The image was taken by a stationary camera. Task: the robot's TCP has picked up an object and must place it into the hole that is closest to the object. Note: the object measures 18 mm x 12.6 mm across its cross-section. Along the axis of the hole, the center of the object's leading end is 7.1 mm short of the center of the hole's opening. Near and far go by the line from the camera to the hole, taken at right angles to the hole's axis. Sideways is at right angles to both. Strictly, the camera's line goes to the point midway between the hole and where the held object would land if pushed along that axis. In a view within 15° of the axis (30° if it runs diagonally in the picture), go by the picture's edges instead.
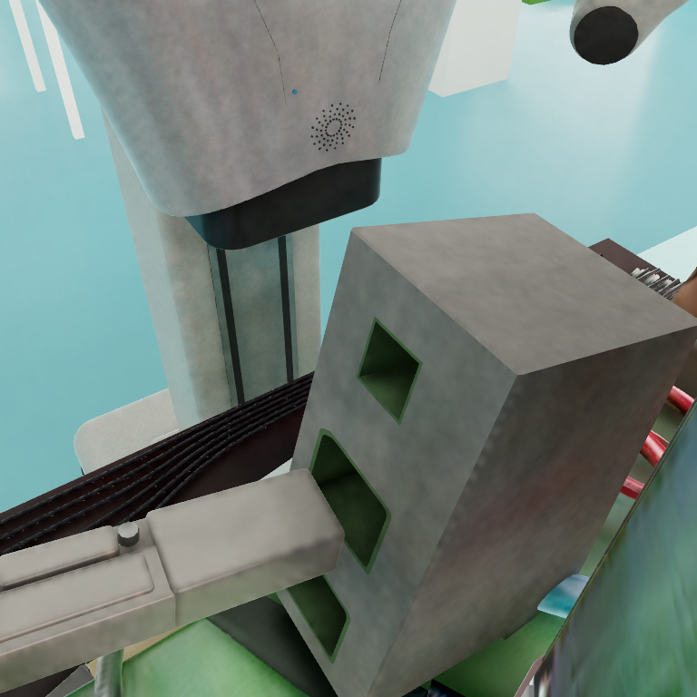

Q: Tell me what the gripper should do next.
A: Tilt the object's rear end 2° down in the image and 7° towards the camera, pivoting on its leading end. Shift the object 2.1 mm up in the image. Then slide it straight in.
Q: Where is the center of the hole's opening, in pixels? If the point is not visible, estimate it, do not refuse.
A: (344, 497)
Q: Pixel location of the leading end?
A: (323, 516)
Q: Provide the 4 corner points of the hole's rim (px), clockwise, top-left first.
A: (324, 428), (389, 509), (366, 569), (307, 487)
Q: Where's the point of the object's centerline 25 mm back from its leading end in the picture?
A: (201, 556)
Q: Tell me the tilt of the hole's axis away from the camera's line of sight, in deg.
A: 59
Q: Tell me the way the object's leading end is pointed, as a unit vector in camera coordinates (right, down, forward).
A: [0.87, -0.18, 0.45]
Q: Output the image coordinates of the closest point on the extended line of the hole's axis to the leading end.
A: (316, 507)
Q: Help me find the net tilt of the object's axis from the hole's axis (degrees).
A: 7
